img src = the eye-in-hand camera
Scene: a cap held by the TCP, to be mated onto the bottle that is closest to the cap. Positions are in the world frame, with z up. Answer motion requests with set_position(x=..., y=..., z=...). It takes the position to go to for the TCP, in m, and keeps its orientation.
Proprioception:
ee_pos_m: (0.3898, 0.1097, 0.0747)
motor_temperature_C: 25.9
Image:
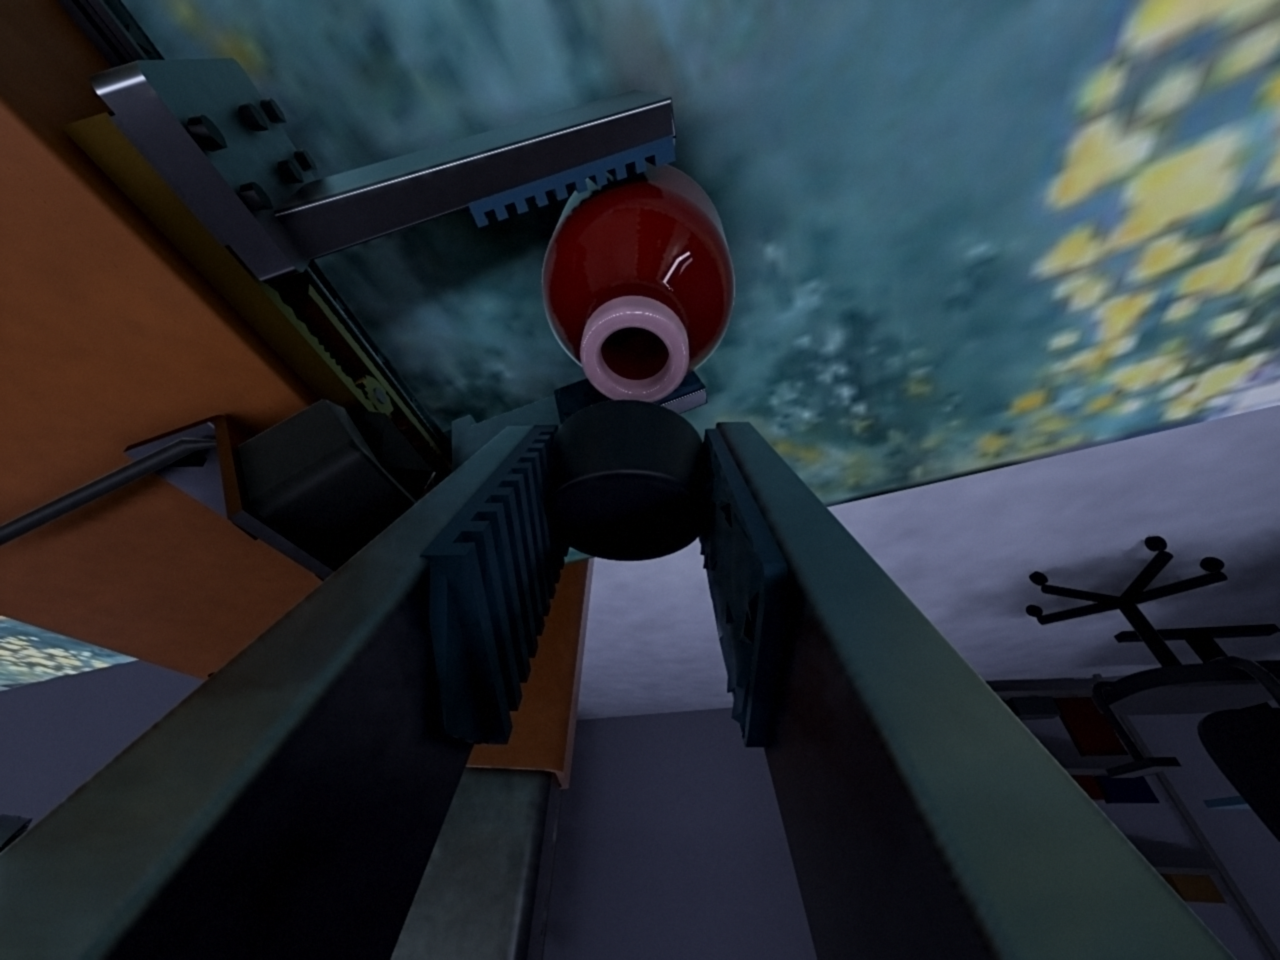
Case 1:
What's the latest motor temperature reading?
25.9 C
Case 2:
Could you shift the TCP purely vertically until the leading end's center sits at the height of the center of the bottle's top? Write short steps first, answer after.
Now at (0.3898, 0.1097, 0.0747)
Move by (0.0000, 0.0000, -0.0219)
x: 0.3898 + 0.0000 = 0.3898
y: 0.1097 + 0.0000 = 0.1097
z: 0.0747 - 0.0219 = 0.0528
So: set_position(x=0.3898, y=0.1097, z=0.0528)
